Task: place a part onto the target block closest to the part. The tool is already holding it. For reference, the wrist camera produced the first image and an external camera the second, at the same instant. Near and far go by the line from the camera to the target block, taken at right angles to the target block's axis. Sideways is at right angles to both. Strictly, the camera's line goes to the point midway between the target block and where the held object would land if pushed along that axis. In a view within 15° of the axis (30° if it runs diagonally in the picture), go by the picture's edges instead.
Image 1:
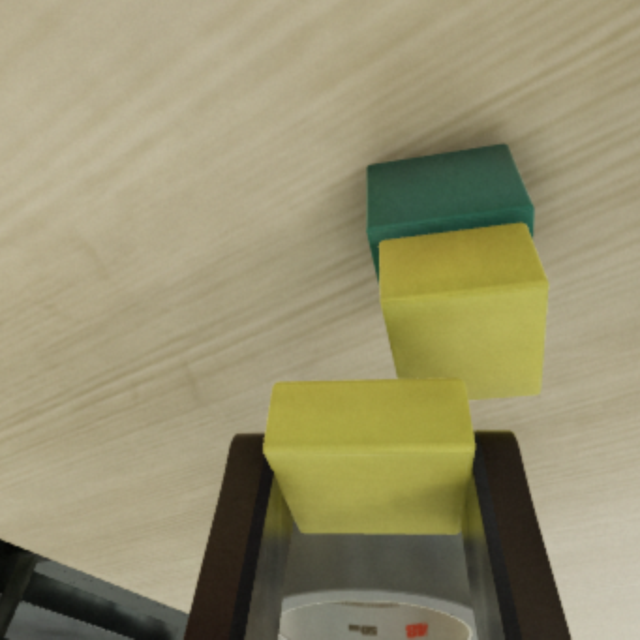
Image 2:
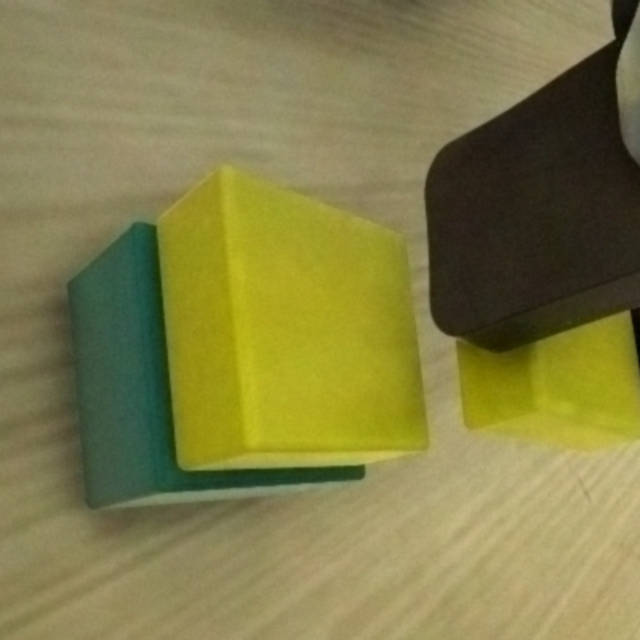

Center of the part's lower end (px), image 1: [373, 429]
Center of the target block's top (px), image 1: [467, 353]
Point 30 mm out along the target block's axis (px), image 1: [500, 529]
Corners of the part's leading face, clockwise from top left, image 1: [271, 378], [465, 374], [454, 469], [304, 470]
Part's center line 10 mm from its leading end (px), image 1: [373, 492]
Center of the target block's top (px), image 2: [342, 324]
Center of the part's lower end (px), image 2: [517, 329]
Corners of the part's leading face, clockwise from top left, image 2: [435, 174], [558, 258], [584, 454], [459, 431]
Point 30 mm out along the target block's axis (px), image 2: [537, 238]
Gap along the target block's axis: 15 mm
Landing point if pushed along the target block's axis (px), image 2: [439, 355]
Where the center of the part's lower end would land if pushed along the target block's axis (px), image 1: [372, 356]

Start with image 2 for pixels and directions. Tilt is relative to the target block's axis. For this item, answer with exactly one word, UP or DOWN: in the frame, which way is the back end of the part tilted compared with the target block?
UP

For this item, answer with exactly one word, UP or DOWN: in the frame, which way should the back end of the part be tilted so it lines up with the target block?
DOWN

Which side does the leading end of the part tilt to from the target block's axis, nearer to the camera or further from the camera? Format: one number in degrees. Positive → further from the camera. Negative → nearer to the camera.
-2

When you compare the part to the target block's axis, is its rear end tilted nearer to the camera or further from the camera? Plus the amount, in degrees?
Further, 2°

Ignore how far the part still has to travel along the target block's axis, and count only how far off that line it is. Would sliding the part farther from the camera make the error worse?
Yes

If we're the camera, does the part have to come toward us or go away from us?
toward us

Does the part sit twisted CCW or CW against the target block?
It sits twisted 6° CW.
